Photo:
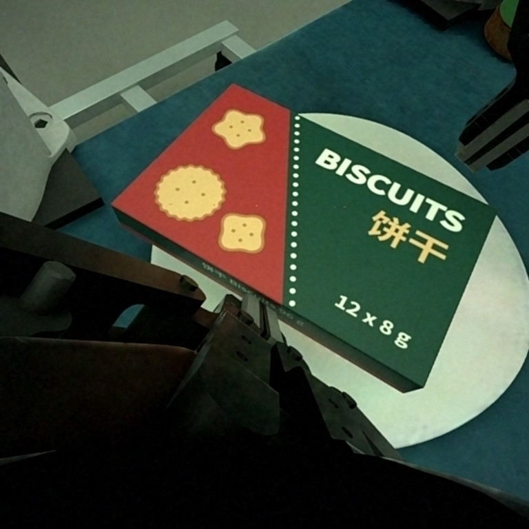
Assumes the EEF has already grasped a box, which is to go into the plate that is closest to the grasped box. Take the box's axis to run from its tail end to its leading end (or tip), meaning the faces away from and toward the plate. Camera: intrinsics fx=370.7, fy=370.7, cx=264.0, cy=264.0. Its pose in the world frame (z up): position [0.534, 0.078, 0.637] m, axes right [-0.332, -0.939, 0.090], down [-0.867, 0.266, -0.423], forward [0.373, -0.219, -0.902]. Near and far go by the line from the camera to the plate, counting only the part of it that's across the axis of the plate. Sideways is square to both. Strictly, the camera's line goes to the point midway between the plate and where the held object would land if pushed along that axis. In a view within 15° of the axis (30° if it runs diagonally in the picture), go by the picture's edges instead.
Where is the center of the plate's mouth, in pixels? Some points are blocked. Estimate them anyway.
[346, 252]
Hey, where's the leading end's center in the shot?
[307, 227]
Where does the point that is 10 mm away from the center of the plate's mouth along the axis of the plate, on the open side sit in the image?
[351, 244]
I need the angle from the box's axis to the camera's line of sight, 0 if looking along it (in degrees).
34 deg
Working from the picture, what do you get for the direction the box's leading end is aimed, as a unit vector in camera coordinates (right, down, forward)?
[-0.09, 0.43, 0.90]
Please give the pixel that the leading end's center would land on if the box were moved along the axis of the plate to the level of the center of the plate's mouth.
[295, 259]
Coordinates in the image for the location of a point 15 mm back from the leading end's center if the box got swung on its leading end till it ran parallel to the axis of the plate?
[314, 209]
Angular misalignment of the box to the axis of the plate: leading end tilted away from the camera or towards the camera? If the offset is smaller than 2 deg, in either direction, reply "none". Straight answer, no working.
none
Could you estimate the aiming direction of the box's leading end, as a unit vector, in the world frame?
[-0.01, 0.01, -1.00]
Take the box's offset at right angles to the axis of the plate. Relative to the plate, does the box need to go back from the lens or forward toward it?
Back from the lens, 18.9 mm.
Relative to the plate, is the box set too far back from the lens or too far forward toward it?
Too far forward toward the lens, 18.9 mm.
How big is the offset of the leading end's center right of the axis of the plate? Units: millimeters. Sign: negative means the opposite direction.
-23.6
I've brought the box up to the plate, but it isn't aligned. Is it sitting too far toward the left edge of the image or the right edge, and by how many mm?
The left edge, 23.6 mm
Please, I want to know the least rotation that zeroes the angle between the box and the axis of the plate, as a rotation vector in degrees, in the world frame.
[0, -1, 0]
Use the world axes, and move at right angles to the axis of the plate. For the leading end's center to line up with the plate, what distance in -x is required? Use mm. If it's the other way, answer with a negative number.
4.4
